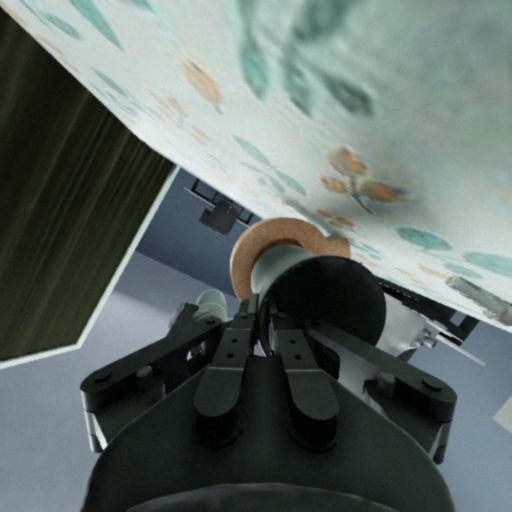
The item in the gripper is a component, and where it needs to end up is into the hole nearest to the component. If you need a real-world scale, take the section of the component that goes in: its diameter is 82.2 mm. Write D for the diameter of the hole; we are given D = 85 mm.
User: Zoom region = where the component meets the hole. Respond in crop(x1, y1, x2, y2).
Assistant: crop(230, 220, 390, 380)
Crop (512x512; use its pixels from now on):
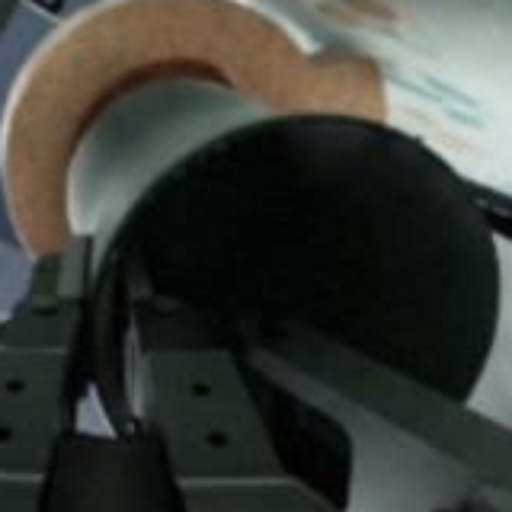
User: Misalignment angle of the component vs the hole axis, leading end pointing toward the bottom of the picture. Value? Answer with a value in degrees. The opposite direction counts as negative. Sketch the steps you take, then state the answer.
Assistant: Leading end at (177, 188)
50 mm back along its center line: (224, 241)
If it were straight, that would be at (233, 248)
The difference has a component of 7.1 px toward the top of the picture
At about 3.25 px/mm, that's 7.1 / 3.25 = 2.2 mm
Its tail end leans asin(2.2 / 50) = 3° that way, so its leading end points toward the bottom of the picture
=> +3
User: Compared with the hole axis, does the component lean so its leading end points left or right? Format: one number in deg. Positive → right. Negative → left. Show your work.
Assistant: Leading end at (177, 188)
50 mm back along its center line: (224, 241)
If it were straight, that would be at (233, 248)
The difference has a component of 9.3 px left
At about 3.32 px/mm, that's 9.3 / 3.32 = 2.8 mm
Its tail end leans asin(2.8 / 50) = 3° that way, so its leading end points right
=> +3
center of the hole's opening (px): (175, 166)
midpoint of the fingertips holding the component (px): (102, 282)
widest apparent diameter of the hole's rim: 217 px
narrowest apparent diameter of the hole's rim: 198 px
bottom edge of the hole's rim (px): (171, 266)
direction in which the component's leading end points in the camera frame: [-0.11, -0.18, 0.98]
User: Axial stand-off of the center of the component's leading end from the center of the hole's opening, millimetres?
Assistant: Can't tell exactly from this far: about 11 to 35 mm. A closer look would settle it.
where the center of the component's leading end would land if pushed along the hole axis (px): (165, 176)
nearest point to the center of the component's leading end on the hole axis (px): (188, 178)
